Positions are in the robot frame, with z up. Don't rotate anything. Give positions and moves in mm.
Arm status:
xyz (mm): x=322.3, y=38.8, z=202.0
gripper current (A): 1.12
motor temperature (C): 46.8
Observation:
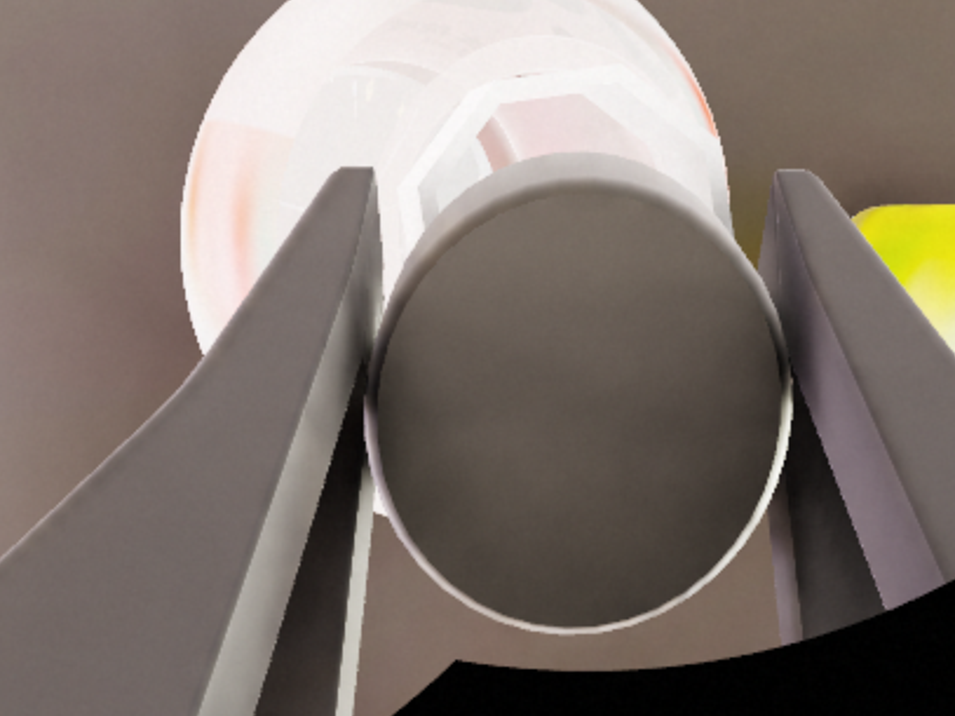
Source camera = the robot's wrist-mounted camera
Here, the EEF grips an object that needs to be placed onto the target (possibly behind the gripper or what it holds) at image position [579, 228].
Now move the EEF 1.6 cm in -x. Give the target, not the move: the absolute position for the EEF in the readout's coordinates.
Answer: x=306.3, y=38.8, z=202.0

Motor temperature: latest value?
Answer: 46.8 C
